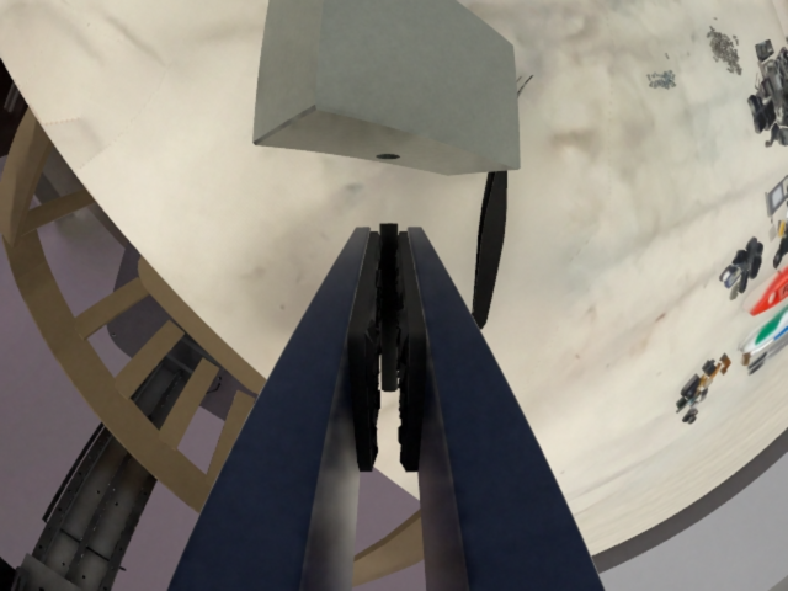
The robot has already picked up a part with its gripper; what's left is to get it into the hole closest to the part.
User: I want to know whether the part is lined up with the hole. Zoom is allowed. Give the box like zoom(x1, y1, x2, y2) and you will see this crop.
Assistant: zoom(260, 100, 520, 360)
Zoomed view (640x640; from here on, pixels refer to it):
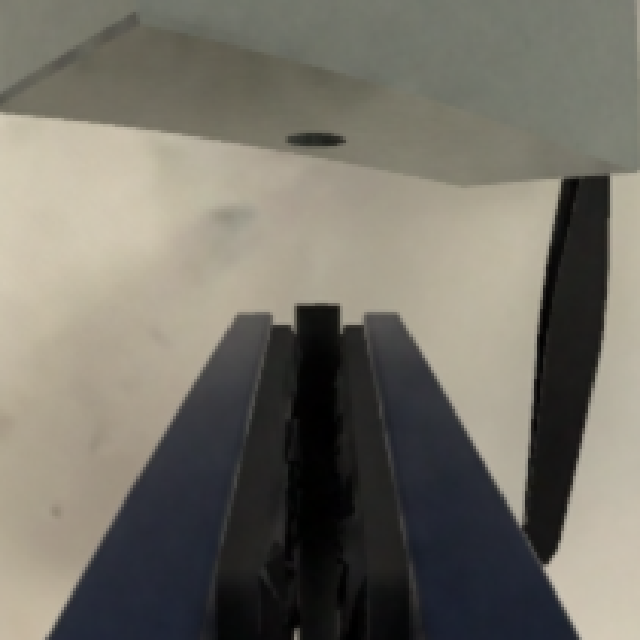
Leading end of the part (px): (317, 305)
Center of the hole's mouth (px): (315, 140)
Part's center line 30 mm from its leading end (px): (319, 585)
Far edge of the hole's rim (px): (315, 146)
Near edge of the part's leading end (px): (317, 304)
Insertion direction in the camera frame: [0.01, -0.98, -0.18]
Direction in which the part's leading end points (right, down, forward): [0.00, -0.98, -0.17]
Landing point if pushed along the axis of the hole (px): (319, 156)
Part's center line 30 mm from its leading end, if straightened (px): (315, 584)
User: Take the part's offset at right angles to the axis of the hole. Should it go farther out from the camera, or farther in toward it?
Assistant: Farther in toward the camera, 8.3 mm.
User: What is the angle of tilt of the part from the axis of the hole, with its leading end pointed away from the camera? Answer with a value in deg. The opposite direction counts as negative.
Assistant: 0
